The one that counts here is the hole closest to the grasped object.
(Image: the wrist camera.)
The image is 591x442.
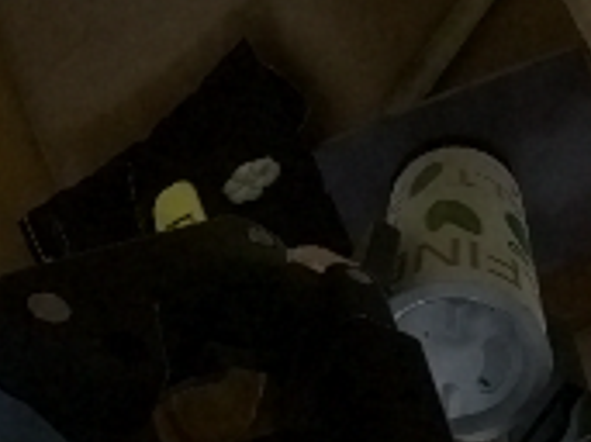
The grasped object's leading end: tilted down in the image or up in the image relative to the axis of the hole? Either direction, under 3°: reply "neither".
up
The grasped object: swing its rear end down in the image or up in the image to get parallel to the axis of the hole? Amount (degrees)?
up, 8°
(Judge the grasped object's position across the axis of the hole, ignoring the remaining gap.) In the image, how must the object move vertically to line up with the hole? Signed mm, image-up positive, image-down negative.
-3 mm
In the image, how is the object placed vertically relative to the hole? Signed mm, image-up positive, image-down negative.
+3 mm
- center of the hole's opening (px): (454, 202)
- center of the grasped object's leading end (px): (456, 207)
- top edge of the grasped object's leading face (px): (456, 145)
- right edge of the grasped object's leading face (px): (520, 208)
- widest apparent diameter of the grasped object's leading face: 128 px
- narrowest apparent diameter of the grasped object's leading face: 119 px
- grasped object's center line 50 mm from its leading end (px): (454, 278)
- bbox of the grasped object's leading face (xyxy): [392, 145, 520, 264]
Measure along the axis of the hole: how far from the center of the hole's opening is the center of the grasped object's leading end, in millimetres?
Hard to tell from nearly end-on: probably 2 to 29 mm. A side view would help.
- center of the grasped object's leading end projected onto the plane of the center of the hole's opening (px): (453, 193)
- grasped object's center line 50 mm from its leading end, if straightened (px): (464, 251)
